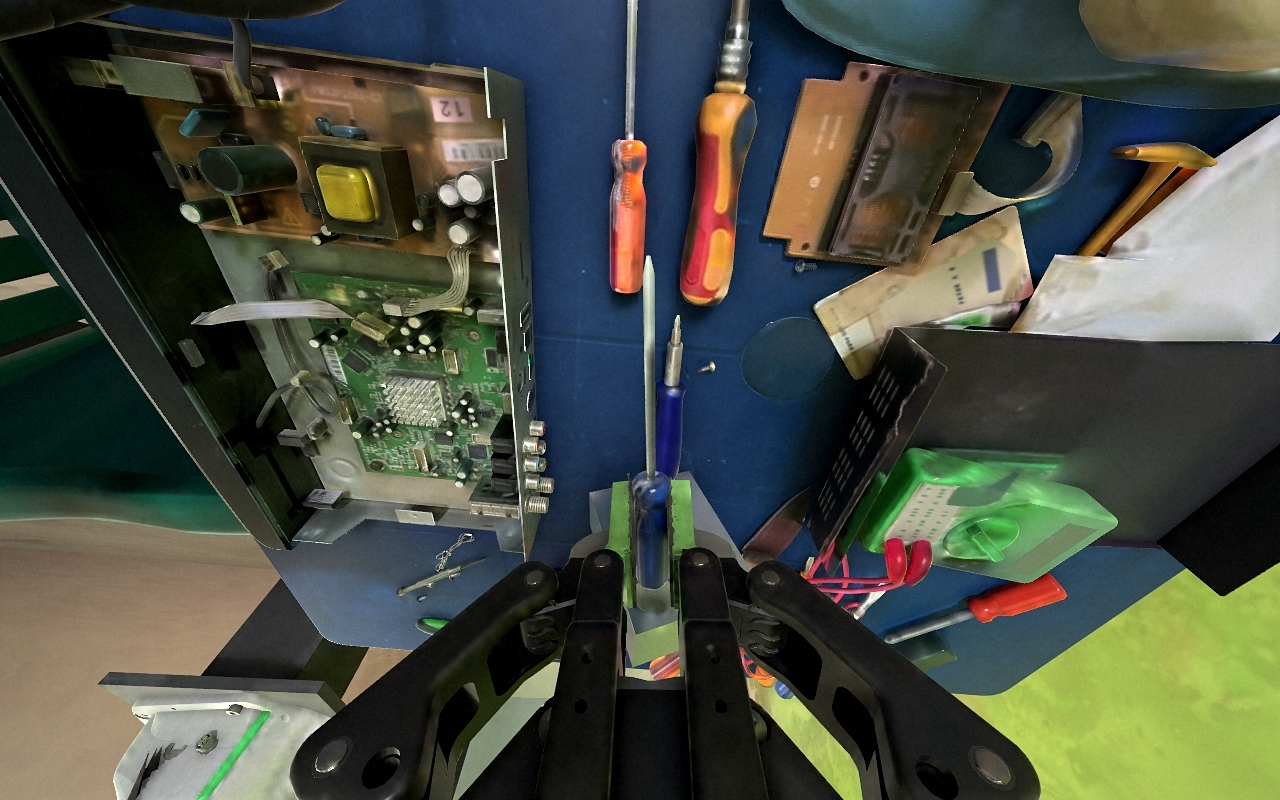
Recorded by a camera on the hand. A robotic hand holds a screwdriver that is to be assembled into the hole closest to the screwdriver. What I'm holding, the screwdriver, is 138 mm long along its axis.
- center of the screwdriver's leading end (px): [652, 577]
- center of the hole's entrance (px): [653, 593]
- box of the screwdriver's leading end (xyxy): [636, 563, 668, 591]
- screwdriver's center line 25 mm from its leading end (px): [651, 540]
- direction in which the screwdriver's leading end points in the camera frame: [0.02, 0.84, 0.55]
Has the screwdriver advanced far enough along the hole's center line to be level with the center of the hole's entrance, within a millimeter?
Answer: no
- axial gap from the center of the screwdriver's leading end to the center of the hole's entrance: 18.3 mm
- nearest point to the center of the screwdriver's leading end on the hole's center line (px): [656, 571]
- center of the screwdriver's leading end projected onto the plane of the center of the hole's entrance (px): [649, 599]
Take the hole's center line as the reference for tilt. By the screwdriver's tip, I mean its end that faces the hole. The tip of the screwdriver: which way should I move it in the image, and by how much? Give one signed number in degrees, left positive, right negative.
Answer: 5°
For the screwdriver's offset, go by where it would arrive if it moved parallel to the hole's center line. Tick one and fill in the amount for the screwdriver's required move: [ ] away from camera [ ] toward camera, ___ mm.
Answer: Away from camera, 3.1 mm
